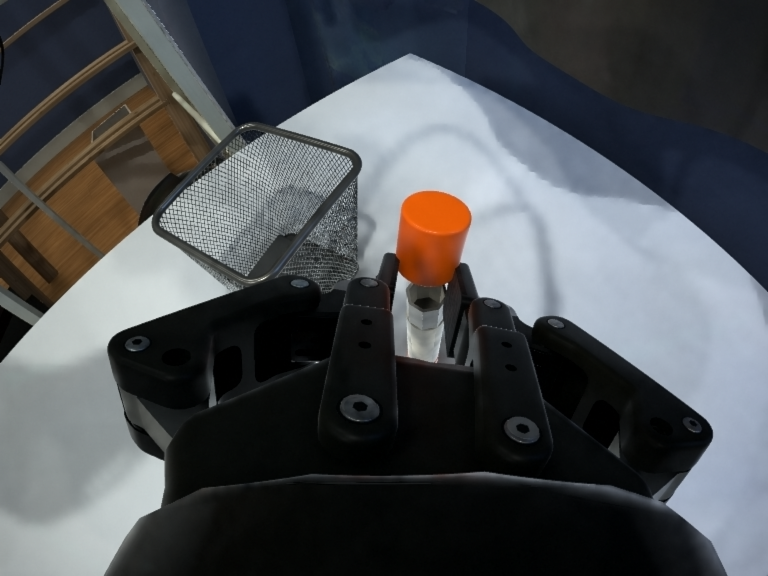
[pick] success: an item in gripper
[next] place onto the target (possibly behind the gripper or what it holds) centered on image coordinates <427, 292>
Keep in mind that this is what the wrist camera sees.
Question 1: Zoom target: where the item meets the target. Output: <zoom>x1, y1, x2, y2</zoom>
<zoom>340, 200, 500, 360</zoom>
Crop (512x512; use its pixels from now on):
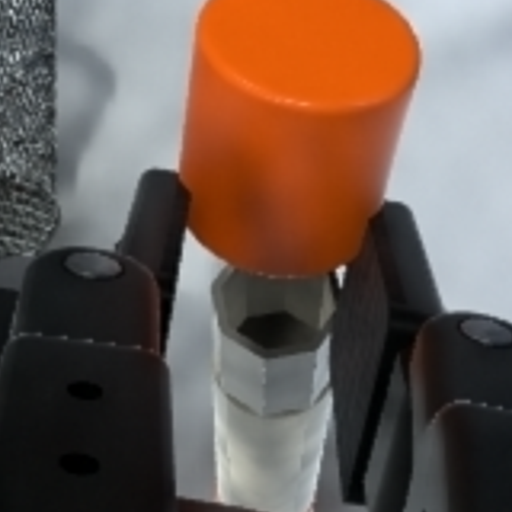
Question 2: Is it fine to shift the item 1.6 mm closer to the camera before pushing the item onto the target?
No. That move goes the wrong way. Tilt the item's tail end 7° left and 14° closer to the camera, pivoting on its leading end. Move the item 1.6 mm farther from the camera. Then slide it straight on.
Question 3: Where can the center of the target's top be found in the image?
(278, 297)
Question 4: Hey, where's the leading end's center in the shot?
(276, 206)
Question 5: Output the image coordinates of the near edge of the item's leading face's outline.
(277, 282)
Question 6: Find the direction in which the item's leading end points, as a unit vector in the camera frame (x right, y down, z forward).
[-0.06, 0.66, 0.75]
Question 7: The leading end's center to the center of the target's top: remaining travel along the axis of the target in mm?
27.4 mm
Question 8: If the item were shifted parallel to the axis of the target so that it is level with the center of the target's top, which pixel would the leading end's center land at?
(273, 307)
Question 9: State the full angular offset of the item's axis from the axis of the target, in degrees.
16°
